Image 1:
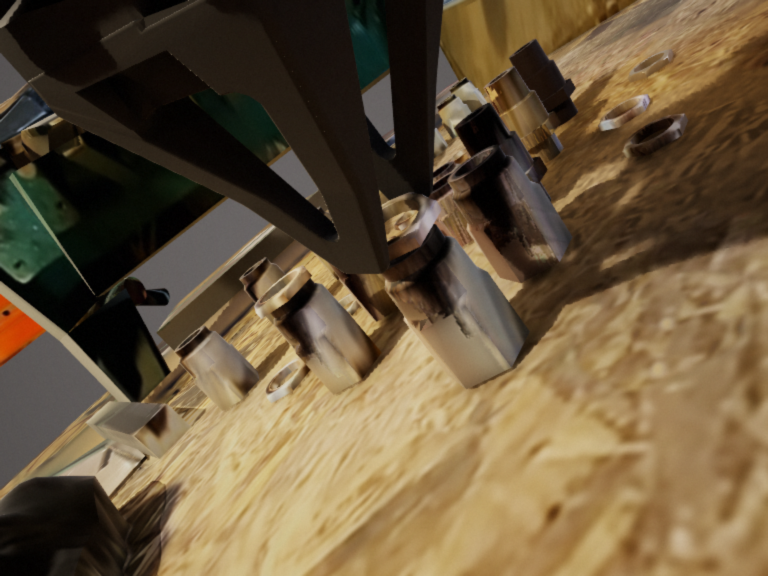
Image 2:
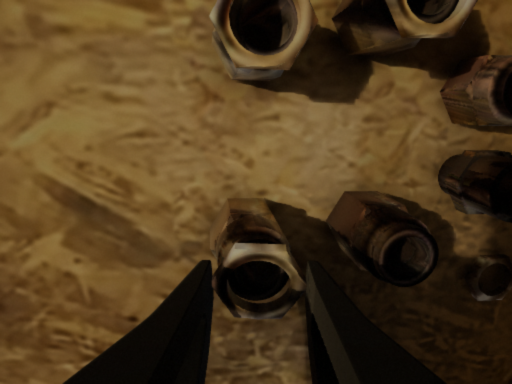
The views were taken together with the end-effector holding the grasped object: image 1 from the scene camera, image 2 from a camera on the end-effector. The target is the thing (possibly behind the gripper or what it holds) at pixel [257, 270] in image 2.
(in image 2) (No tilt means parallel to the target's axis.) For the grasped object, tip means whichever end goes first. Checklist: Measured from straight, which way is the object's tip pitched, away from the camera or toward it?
The tip is pitched 10° toward the camera.

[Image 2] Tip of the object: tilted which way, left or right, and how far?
11° to the right
